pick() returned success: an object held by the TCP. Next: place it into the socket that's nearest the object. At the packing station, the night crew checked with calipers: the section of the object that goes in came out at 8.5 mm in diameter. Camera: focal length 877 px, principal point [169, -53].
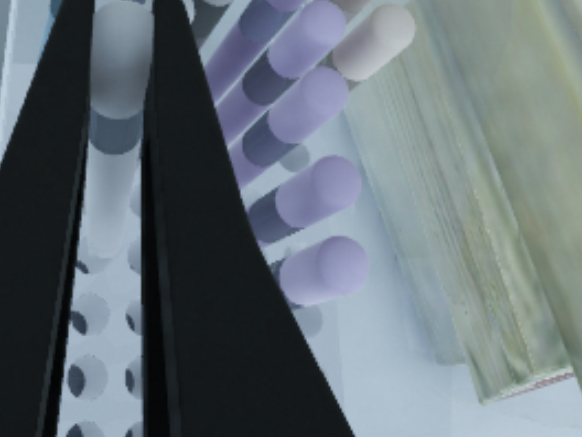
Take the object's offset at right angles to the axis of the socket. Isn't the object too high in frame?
Yes

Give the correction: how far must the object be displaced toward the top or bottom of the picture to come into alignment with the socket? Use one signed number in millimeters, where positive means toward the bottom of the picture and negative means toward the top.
+2.9 mm

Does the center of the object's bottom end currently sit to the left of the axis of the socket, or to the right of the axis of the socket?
right

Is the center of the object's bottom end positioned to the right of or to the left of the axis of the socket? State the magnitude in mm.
2.7 mm right

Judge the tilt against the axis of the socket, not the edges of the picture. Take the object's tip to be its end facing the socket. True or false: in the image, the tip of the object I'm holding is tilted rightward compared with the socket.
True

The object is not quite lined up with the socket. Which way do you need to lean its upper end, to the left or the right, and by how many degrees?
To the right, 7°
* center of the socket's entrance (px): [92, 254]
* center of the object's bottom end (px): [104, 241]
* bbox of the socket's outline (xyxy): [73, 234, 111, 274]
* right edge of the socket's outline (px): [111, 254]
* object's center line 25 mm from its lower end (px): [106, 221]
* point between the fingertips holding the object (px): [122, 14]
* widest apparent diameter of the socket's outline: 41 px
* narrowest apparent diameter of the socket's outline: 38 px
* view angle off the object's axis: 10°
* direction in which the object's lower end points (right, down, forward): [-0.08, 0.47, 0.88]

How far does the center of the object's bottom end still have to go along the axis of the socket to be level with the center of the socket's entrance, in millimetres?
Can't tell exactly when looking along the axis: roughly 0 to 18 mm. A look from the side would help.
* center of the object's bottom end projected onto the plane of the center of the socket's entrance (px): [103, 242]
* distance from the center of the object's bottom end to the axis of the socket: 4.0 mm
